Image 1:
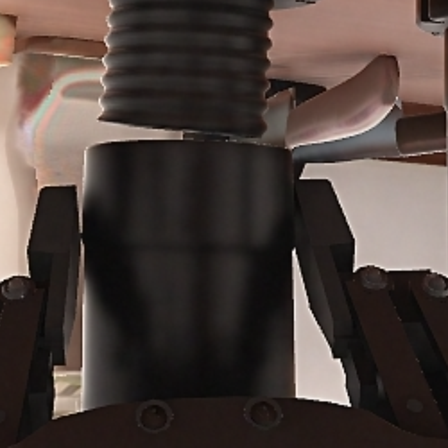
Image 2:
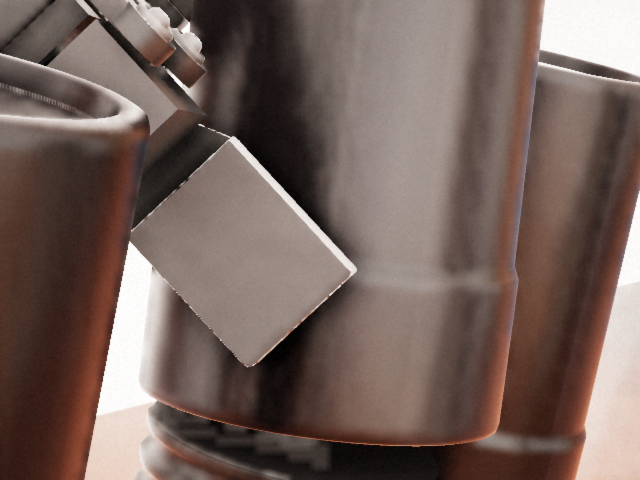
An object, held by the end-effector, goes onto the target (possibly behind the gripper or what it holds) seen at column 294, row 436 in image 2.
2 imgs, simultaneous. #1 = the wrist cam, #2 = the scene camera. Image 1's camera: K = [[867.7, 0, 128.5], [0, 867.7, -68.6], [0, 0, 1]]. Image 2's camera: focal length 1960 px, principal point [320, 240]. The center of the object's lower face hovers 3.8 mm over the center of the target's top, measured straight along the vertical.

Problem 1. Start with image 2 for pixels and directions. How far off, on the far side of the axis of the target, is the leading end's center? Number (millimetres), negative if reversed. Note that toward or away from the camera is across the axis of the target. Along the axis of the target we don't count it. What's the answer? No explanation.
2
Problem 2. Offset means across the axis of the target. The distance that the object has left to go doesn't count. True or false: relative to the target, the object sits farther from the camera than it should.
True
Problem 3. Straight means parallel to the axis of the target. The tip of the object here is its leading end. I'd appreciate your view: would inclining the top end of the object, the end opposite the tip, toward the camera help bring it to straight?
Yes
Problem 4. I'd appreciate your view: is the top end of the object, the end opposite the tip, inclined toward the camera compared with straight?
No
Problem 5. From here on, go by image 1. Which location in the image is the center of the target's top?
[179, 130]
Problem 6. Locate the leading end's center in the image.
[187, 149]
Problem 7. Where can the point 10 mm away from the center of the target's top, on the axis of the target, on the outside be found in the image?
[175, 180]
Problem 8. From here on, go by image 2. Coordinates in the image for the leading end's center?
[318, 405]
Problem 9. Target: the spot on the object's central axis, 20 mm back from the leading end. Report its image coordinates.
[339, 240]
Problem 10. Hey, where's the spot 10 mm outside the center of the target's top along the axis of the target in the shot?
[312, 356]
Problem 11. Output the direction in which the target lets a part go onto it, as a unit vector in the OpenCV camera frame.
[-0.22, 0.96, 0.18]
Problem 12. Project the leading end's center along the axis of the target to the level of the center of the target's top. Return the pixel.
[311, 435]
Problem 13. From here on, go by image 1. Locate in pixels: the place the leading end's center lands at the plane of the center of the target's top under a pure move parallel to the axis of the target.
[188, 131]
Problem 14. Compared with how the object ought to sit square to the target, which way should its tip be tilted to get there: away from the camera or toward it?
Toward it
